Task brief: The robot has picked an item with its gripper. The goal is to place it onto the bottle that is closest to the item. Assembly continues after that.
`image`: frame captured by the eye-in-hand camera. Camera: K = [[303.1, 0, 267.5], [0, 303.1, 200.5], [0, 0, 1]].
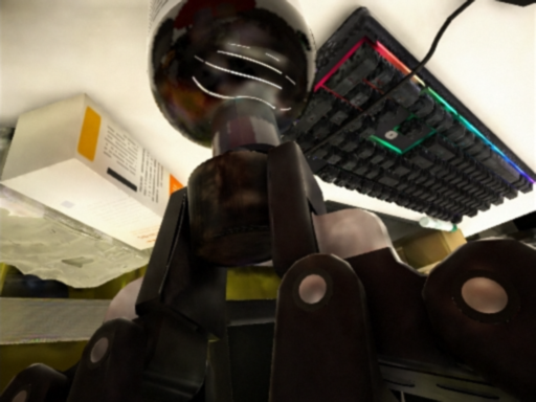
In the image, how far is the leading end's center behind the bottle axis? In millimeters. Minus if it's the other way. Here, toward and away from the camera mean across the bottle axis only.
-2.9

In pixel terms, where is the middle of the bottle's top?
(250, 167)

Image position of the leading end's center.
(237, 181)

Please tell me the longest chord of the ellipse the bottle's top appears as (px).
76 px

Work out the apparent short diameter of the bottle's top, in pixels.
43 px

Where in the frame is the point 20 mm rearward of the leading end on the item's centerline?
(247, 249)

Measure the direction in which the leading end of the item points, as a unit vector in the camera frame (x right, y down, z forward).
[-0.17, -0.86, 0.48]

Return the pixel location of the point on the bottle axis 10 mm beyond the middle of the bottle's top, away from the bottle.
(256, 197)

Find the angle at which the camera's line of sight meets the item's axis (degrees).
57°

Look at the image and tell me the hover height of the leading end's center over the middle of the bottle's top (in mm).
5.9 mm

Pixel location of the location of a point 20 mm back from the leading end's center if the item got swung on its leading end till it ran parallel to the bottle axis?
(247, 249)

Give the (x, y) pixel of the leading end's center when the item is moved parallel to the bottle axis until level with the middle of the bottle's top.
(234, 164)
